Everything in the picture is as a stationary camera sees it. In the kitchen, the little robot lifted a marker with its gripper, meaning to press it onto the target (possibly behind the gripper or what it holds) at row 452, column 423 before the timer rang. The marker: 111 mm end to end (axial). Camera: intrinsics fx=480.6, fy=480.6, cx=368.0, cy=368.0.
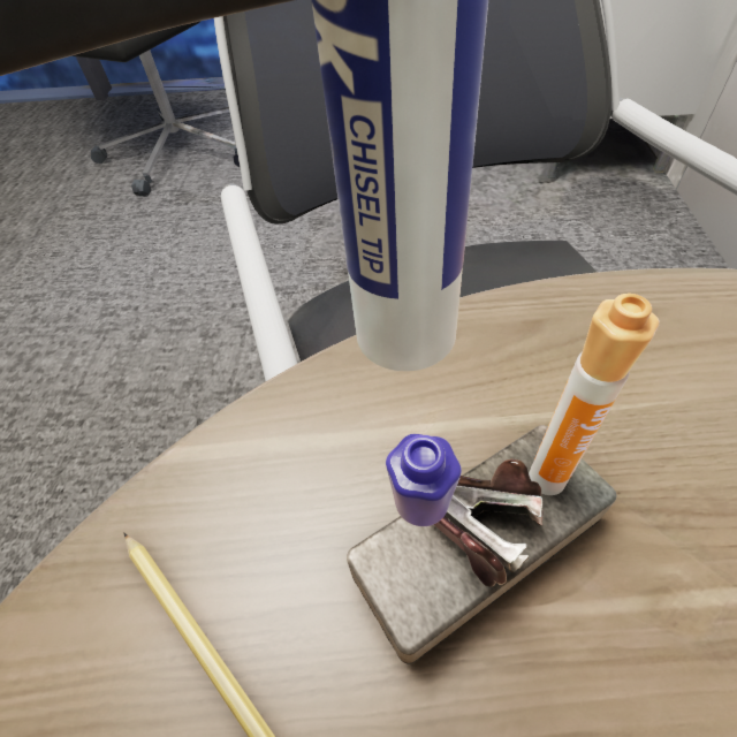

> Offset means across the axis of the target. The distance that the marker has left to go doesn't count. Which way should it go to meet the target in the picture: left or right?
Right
